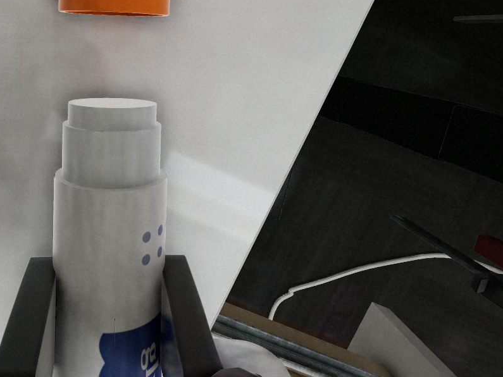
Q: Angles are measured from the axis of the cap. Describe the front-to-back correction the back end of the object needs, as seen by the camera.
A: Leaning away from the camera
